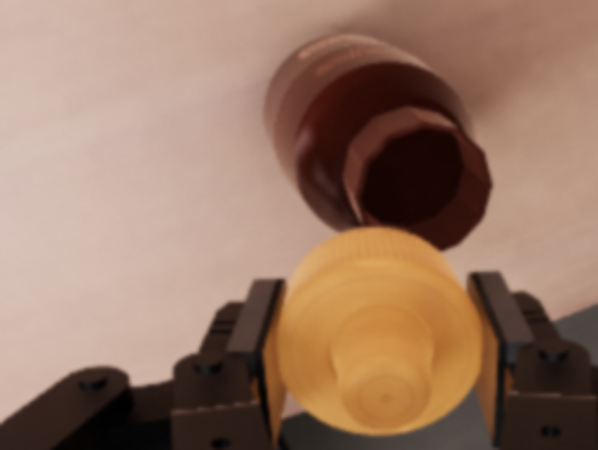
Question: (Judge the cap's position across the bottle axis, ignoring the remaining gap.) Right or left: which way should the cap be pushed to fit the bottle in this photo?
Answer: It should be pushed to the right.

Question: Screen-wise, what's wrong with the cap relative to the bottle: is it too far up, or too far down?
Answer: It's too far down on the screen.

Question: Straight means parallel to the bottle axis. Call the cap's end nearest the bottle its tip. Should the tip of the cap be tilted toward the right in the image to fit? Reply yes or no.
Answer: no
